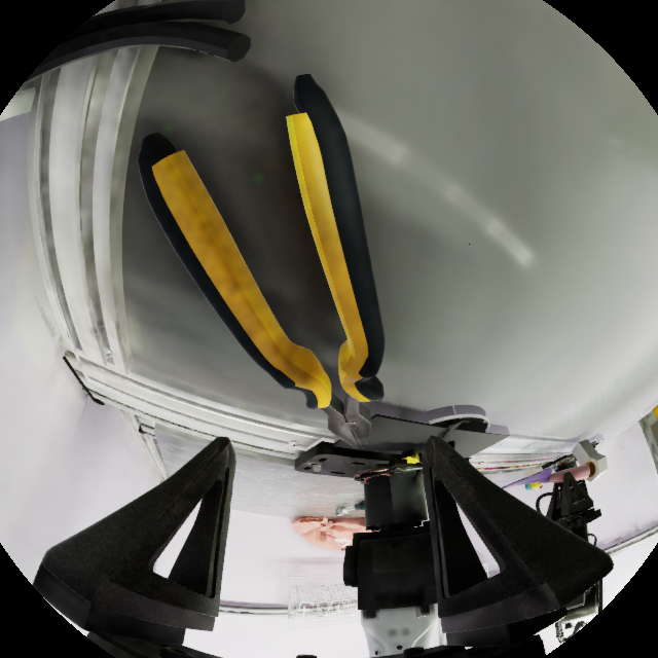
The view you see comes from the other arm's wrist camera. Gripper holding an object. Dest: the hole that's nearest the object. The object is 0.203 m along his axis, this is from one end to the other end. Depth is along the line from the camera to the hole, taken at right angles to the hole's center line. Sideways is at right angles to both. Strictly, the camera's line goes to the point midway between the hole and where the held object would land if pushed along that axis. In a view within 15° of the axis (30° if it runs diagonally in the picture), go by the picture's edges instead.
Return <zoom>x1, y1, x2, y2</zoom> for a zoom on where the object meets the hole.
<zoom>540, 430, 650, 540</zoom>
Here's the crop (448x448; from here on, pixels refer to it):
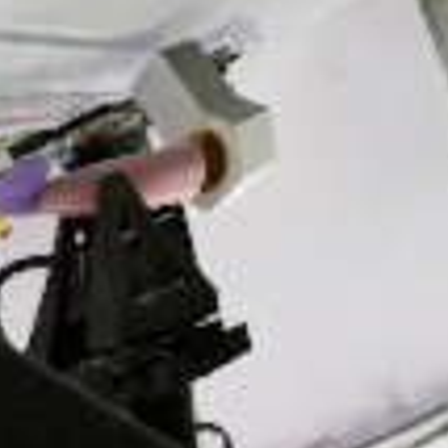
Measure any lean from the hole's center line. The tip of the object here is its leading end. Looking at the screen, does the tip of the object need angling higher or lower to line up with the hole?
Higher
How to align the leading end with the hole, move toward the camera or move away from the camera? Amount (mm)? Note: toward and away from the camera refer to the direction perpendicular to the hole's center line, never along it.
Hard to tell from this view: probably between 8.0 mm toward and 3.0 mm away. A closer look or another angle would help.
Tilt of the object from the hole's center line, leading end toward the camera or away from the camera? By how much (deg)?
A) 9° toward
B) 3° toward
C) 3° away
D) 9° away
A
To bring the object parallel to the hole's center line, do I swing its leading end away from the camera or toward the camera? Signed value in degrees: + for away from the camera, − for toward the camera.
9
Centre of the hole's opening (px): (203, 161)
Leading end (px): (187, 169)
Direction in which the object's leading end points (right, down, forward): [0.99, 0.04, -0.13]
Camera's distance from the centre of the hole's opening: 62.6 cm
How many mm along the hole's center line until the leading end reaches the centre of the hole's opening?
Can't tell exactly from this far: about 0 to 51 mm. A closer look would settle it.
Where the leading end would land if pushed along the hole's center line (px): (203, 161)
